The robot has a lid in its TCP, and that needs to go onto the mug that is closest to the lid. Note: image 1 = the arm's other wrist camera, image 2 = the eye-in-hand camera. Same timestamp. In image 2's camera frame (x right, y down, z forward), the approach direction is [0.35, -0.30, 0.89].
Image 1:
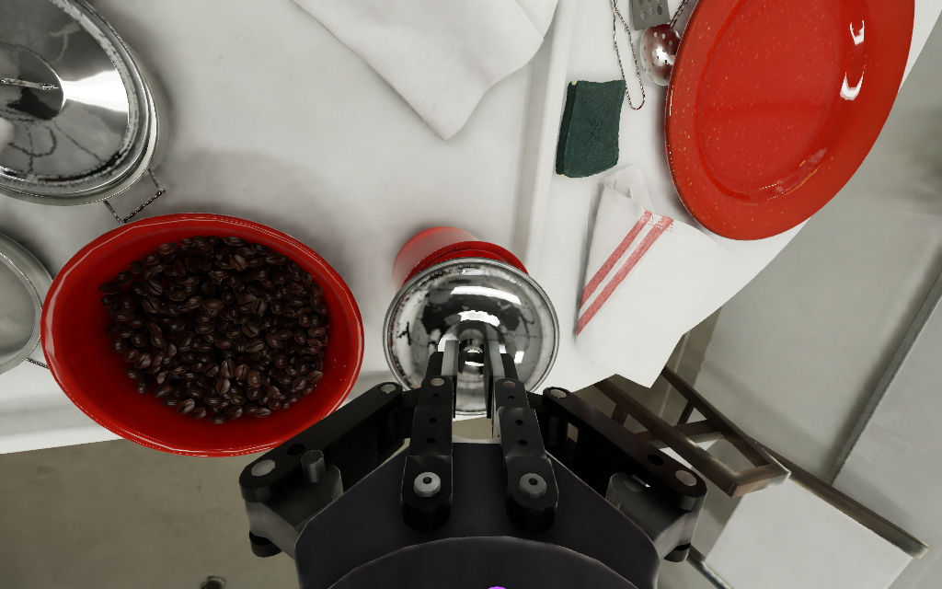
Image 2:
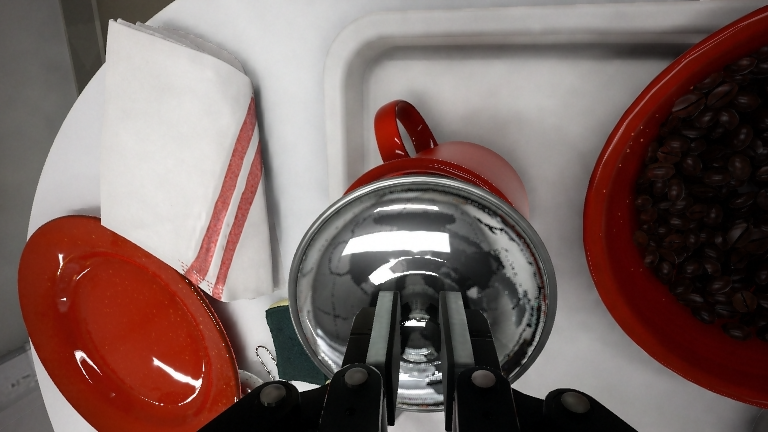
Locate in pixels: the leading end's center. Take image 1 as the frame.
(471, 341)

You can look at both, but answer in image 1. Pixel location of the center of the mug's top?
(469, 314)

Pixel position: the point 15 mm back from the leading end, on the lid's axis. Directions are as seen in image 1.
(471, 355)

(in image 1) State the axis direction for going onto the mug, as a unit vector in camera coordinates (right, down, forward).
[-0.29, -0.36, 0.89]

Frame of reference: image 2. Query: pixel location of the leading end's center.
(418, 302)

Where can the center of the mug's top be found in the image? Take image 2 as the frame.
(420, 261)

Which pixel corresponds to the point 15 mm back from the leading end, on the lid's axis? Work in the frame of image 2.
(418, 325)

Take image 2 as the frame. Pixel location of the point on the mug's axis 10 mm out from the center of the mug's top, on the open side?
(414, 270)

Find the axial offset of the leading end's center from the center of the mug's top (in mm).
34.0

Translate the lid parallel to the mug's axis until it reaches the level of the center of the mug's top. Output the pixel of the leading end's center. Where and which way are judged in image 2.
(441, 264)

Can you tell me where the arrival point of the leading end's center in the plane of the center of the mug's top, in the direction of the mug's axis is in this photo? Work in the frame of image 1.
(455, 315)

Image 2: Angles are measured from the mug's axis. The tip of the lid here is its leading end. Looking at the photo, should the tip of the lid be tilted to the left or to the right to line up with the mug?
To the right.

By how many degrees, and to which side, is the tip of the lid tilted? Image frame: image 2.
16° to the left

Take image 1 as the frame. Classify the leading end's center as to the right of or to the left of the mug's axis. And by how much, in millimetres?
8.9 mm left

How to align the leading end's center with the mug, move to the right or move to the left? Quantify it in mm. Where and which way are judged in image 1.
8.9 mm right
